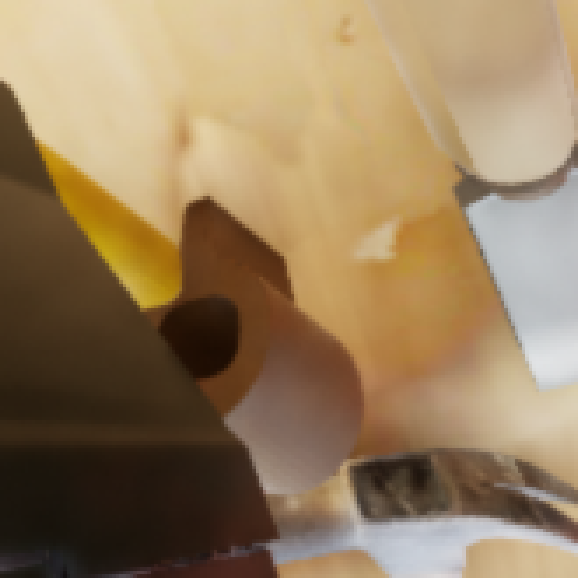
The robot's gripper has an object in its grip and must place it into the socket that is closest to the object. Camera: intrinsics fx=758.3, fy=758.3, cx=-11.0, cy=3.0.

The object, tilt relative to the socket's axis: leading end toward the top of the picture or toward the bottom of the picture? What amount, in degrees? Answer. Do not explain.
3° up
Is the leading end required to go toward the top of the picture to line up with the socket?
No
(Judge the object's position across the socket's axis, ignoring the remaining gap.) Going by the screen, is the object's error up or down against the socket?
The error is up on the screen.
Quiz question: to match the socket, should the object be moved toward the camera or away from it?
Toward it
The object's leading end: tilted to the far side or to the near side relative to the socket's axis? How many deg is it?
15° to the far side
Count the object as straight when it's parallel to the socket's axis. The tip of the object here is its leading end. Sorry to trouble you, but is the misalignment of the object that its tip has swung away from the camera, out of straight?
Yes
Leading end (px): (152, 280)
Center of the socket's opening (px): (195, 338)
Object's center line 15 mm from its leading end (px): (121, 260)
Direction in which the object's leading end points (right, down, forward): [0.64, 0.53, 0.56]
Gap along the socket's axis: 12.9 mm
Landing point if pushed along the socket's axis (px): (185, 304)
